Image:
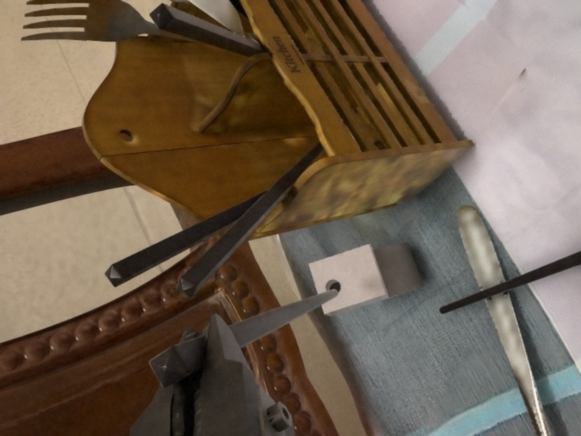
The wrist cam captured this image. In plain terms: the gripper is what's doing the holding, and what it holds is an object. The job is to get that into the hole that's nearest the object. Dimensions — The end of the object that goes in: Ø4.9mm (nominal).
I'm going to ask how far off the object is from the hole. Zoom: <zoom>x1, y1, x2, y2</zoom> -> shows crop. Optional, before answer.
<zoom>290, 240, 390, 340</zoom>
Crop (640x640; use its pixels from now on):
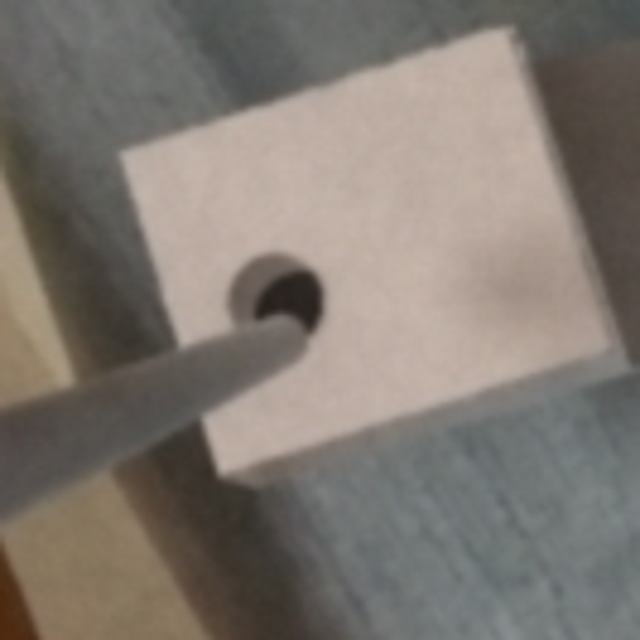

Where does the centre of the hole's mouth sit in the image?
(275, 301)

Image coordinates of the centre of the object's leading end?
(284, 339)

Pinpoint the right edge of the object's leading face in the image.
(310, 339)

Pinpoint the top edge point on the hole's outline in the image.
(275, 252)

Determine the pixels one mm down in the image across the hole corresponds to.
10.7

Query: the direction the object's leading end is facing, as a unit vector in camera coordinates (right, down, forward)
[0.21, 0.04, 0.98]

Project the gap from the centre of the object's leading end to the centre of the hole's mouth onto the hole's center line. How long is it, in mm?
Can't tell exactly when looking along the axis: roughly 9 to 52 mm. A side view would help.

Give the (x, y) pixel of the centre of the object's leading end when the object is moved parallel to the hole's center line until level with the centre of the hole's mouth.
(318, 359)

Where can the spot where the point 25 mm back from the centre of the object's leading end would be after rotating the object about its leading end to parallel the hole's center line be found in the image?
(250, 319)

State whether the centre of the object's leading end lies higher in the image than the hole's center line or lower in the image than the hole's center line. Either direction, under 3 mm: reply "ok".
lower

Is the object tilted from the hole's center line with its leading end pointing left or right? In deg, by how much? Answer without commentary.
2° right

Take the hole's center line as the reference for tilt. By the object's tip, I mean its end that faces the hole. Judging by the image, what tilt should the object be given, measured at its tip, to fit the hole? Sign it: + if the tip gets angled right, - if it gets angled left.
-2°

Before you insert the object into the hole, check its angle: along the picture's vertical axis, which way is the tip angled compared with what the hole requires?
Up
